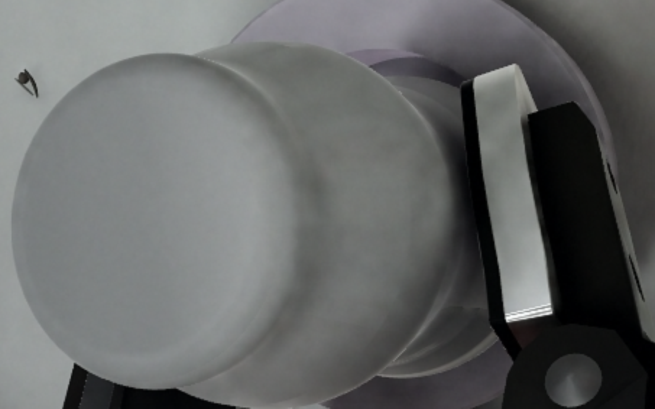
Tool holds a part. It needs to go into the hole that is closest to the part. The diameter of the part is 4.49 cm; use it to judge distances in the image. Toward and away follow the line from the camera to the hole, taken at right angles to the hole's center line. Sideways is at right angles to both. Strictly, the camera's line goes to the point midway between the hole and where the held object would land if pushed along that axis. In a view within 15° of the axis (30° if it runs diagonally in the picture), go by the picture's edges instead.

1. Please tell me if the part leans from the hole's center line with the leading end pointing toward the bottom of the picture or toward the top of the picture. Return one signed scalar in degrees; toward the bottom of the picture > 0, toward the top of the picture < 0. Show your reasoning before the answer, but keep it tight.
Leading end at (396, 223)
50 mm back along its center line: (244, 219)
If it were straight, that would be at (263, 282)
The difference has a component of 65.3 px toward the top of the picture
At about 10.06 px/mm, that's 65.3 / 10.06 = 6.5 mm
Its rear end leans asin(6.5 / 50) = 7° that way, so its leading end points toward the bottom of the picture
Answer: 7
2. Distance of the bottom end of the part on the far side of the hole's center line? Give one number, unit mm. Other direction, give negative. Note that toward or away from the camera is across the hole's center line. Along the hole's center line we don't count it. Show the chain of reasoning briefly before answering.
Leading end at (396, 223), hole at (377, 194)
Gap along the axis ≈ 4.1 mm
Pushed straight in, it lands at (403, 220)
Its miss has a component of 16.2 px to the near side
Scale that way ≈ 6.13 px/mm
Offset = 16.2 / 6.13 = 2.6 mm
Answer: -2.6
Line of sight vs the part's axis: 18°
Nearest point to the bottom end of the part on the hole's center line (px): (369, 197)
